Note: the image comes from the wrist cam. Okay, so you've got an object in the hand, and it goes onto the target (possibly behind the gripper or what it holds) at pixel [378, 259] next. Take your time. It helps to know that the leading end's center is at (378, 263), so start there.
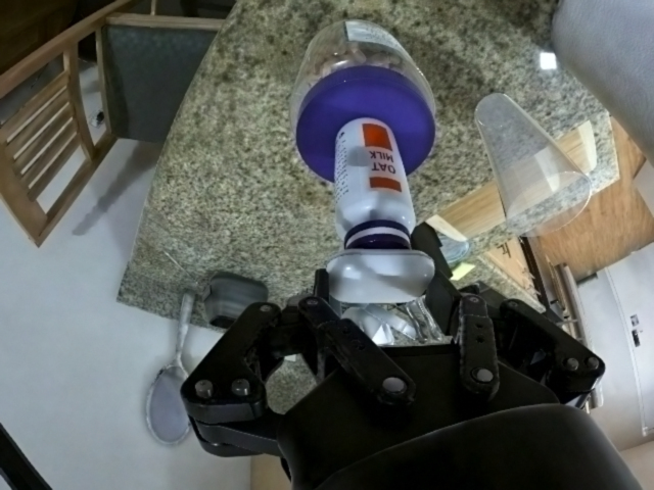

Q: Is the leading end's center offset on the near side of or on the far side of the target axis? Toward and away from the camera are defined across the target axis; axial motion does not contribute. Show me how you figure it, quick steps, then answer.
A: Leading end at (378, 263), target at (378, 259)
Gap along the axis ≈ 1.3 mm
Pushed straight on, it lands at (378, 261)
Its miss has a component of 2.1 px to the far side
Scale that way ≈ 0.86 px/mm
Offset = 2.1 / 0.86 = 2.4 mm
So: far side
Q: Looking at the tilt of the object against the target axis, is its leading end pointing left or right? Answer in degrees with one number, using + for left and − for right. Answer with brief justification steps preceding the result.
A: Leading end at (378, 263)
10 mm back along its center line: (379, 279)
If it were straight, that would be at (379, 279)
The difference has a component of 0.3 px left
At about 1.79 px/mm, that's 0.3 / 1.79 = 0.2 mm
Its tail end leans asin(0.2 / 10) = 1° that way, so its leading end points right
So: -1
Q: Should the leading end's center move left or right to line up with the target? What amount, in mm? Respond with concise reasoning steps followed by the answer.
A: Leading end at (378, 263), target at (378, 259)
Gap along the axis ≈ 1.3 mm
Pushed straight on, it lands at (378, 261)
Its miss has a component of 0.9 px left
Scale that way ≈ 1.74 px/mm
Offset = 0.9 / 1.74 = 0.5 mm
So: 0.5 mm right
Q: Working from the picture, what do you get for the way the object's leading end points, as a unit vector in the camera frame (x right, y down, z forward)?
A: [0.02, -0.83, 0.55]
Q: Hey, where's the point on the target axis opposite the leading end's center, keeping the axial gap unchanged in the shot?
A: (378, 261)
